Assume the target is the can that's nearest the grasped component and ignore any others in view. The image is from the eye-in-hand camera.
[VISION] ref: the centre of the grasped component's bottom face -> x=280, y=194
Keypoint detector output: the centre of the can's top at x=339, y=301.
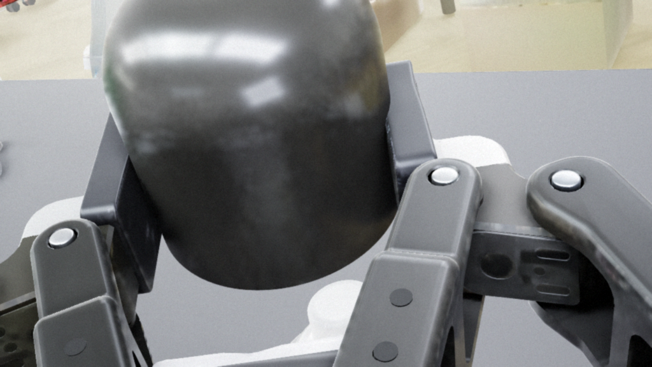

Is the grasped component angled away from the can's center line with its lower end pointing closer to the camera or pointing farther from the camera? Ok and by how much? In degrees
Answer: Farther, 12 degrees

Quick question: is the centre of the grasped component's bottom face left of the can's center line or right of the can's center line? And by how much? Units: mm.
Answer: Left, 4.7 mm

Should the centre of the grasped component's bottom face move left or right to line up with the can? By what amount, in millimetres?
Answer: Right, 4.7 mm

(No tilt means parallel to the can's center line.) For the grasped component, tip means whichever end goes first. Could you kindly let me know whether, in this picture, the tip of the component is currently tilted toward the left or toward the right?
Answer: The tip is tilted toward the left.

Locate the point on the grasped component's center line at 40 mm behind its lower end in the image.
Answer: x=237, y=38

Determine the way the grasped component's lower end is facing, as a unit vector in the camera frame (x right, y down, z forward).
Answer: [0.16, 0.72, 0.67]

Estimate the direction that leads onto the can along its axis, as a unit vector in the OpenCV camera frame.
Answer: [0.26, 0.82, 0.51]

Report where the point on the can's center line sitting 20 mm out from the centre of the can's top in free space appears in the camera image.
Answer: x=317, y=235

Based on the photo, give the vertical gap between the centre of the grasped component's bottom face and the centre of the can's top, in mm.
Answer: 33.1 mm

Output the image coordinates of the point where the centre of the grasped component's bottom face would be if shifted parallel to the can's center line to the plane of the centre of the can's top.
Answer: x=320, y=307

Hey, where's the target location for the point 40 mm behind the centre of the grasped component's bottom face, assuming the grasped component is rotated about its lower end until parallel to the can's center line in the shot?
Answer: x=220, y=23
